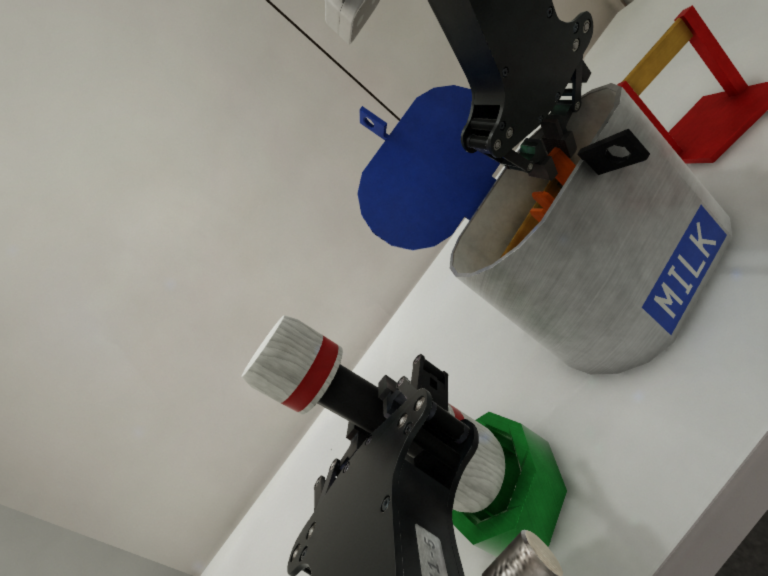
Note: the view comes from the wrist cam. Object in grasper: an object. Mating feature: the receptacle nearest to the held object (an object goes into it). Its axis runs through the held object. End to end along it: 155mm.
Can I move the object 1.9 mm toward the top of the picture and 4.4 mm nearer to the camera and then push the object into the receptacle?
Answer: No. That move goes the wrong way. Move the object 1.9 mm toward the top of the picture and 4.4 mm further from the camera. Then push it straight in.
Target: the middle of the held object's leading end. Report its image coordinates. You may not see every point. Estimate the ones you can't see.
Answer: x=474, y=469
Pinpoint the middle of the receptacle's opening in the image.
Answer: x=481, y=469
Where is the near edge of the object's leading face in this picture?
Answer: x=502, y=486
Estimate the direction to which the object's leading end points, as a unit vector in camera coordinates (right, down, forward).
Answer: [0.78, 0.57, 0.27]
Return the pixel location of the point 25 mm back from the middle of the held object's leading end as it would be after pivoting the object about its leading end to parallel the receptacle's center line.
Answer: x=446, y=451
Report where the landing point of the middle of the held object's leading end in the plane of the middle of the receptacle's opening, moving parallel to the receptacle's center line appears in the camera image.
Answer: x=484, y=475
